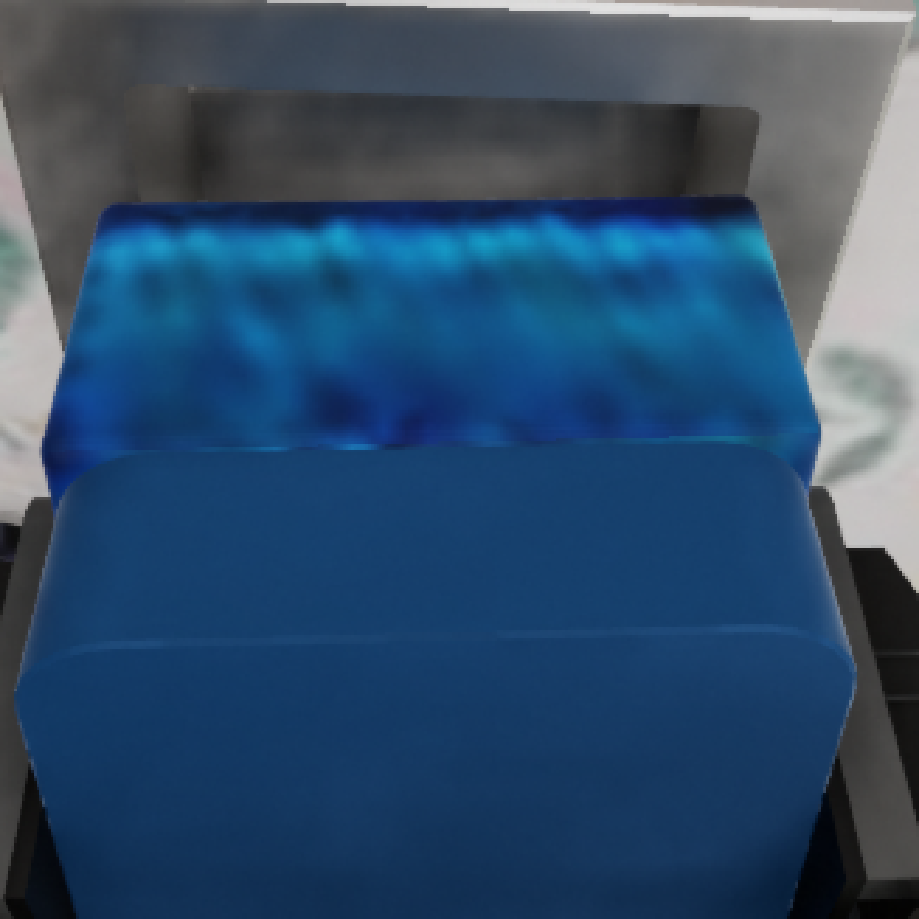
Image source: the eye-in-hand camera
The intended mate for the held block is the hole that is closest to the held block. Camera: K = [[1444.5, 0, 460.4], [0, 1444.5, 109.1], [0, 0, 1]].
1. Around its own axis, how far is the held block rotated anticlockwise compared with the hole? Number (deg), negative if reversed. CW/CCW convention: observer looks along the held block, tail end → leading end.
1

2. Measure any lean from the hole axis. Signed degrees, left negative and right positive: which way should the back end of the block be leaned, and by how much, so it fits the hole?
-3°

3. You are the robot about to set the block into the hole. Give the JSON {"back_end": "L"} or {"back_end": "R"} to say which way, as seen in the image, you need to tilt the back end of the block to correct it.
{"back_end": "L"}

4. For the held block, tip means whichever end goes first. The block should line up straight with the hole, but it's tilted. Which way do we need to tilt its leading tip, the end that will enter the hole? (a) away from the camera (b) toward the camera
b

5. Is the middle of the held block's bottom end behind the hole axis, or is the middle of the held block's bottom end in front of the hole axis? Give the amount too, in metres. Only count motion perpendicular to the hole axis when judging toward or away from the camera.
Behind, 0.0010 m

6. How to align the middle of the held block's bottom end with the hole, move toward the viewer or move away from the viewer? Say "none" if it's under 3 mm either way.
none

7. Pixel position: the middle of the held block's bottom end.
(432, 414)

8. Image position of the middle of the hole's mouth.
(437, 305)

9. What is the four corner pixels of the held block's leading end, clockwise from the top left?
(99, 195), (758, 185), (692, 584), (170, 597)

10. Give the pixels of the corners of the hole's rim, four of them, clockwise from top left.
(119, 84), (765, 106), (682, 476), (182, 460)

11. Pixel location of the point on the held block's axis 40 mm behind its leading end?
(441, 759)

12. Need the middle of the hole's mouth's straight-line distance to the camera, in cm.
17.1 cm

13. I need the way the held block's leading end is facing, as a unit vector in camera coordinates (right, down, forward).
[-0.04, -0.58, 0.81]

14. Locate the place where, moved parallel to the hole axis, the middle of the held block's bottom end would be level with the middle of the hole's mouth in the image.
(436, 311)

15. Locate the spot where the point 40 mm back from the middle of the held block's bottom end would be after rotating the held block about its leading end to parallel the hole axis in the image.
(416, 781)
